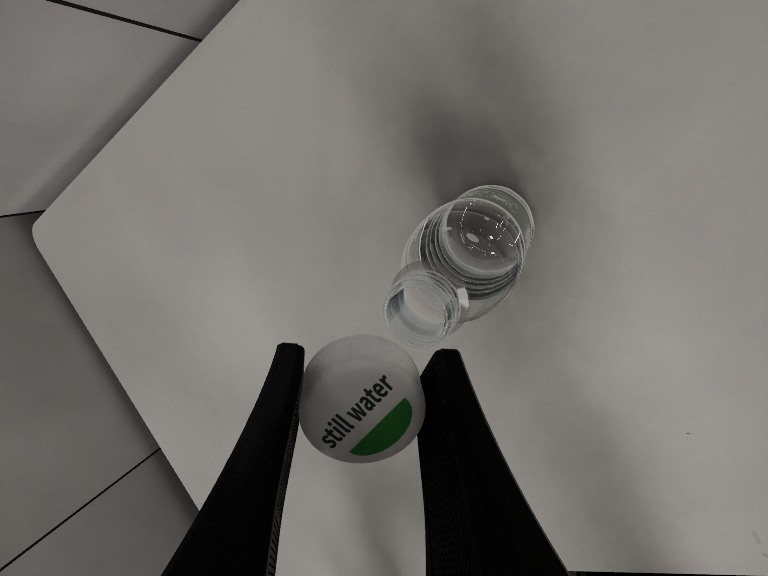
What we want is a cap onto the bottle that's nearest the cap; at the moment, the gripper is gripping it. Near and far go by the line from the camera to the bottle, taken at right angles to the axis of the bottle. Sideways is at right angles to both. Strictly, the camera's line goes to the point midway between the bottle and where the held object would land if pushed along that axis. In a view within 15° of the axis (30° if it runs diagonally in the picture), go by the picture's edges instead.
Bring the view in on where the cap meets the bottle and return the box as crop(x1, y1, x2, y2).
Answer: crop(240, 210, 500, 470)
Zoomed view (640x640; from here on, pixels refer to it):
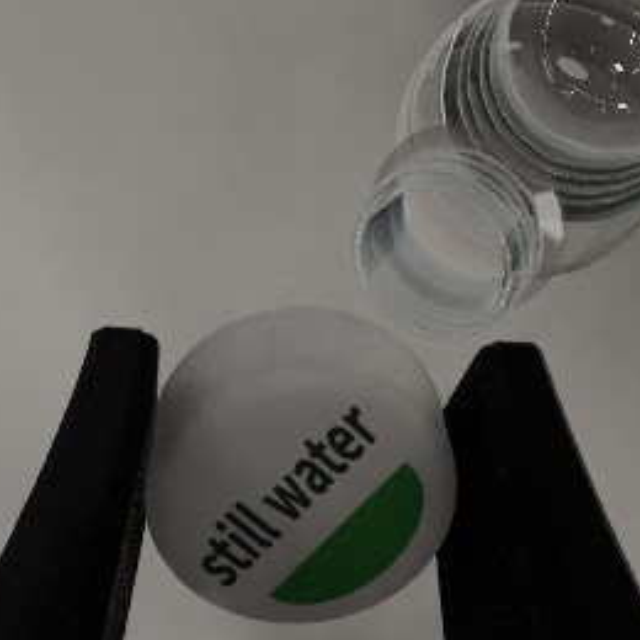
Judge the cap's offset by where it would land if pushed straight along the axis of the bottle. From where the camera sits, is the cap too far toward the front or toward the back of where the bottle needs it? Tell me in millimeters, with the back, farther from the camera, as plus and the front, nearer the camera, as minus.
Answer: +2.4 mm
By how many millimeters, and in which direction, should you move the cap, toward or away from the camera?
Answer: 2.4 mm toward the camera
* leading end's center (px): (299, 433)
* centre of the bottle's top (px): (428, 263)
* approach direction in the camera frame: [0.39, -0.32, 0.86]
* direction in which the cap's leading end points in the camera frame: [-0.08, -0.35, 0.93]
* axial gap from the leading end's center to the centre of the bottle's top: 42.0 mm
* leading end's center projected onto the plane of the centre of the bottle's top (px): (425, 279)
